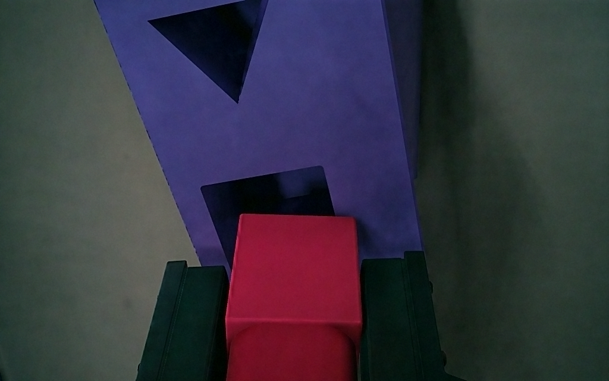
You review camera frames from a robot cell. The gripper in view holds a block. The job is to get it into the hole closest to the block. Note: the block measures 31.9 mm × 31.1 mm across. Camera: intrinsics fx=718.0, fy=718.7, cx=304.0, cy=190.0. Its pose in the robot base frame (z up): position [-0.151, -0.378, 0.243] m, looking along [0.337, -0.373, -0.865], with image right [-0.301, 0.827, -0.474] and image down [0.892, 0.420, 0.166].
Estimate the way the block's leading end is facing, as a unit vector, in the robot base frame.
[-0.25, -0.53, -0.81]
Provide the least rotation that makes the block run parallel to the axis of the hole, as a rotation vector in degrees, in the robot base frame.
[0, 0, 0]
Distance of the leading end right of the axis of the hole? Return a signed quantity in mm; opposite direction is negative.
6.3
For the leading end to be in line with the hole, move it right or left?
Left
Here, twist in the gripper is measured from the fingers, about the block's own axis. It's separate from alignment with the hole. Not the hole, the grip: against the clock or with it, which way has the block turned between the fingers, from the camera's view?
with
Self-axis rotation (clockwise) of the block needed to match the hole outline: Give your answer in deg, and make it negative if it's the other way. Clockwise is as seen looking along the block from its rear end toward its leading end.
-14
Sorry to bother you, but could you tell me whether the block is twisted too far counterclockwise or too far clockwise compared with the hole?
Clockwise
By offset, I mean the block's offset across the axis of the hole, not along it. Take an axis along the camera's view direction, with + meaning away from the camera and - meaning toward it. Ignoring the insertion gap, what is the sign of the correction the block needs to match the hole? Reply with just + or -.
-
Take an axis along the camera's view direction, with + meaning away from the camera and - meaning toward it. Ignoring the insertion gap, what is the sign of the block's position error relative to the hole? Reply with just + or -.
+
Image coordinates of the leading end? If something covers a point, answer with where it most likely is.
(296, 259)
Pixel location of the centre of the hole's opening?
(275, 225)
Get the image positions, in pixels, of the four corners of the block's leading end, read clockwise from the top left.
(239, 212), (356, 216), (348, 302), (242, 299)
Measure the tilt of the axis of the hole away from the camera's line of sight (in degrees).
39 degrees
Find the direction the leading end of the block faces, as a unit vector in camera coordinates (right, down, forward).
[0.02, -0.58, 0.81]
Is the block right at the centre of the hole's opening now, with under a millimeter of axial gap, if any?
Yes
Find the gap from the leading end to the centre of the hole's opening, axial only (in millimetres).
0.5 mm
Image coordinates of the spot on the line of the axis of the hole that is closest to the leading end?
(275, 226)
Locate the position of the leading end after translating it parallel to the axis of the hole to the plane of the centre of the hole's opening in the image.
(296, 258)
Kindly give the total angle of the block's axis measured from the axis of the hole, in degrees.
0 degrees
